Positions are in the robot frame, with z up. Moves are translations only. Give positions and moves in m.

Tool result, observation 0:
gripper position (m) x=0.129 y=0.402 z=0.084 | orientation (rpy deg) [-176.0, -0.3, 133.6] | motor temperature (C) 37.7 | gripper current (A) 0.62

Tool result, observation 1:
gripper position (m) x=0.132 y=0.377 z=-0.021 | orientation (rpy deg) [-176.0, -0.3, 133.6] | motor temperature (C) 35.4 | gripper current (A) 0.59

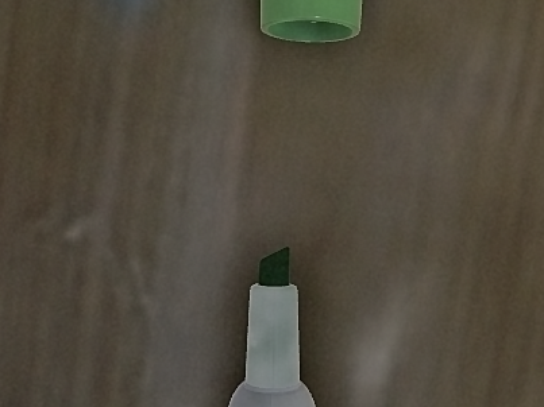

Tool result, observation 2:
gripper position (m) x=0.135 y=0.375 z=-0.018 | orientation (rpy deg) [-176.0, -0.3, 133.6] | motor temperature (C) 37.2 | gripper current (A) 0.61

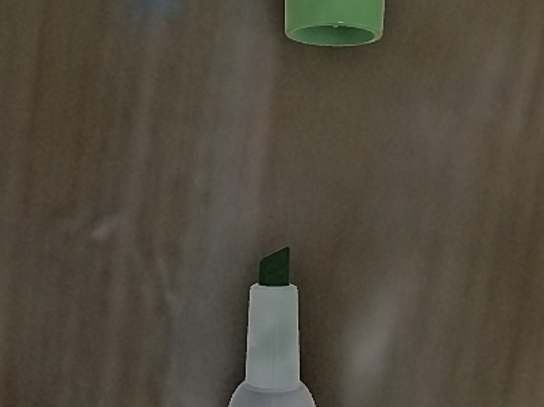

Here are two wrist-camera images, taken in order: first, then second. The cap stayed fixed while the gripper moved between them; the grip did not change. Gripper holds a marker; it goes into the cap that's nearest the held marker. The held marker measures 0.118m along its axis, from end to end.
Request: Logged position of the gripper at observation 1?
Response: x=0.132 y=0.377 z=-0.021
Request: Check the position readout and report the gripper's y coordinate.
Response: 0.375
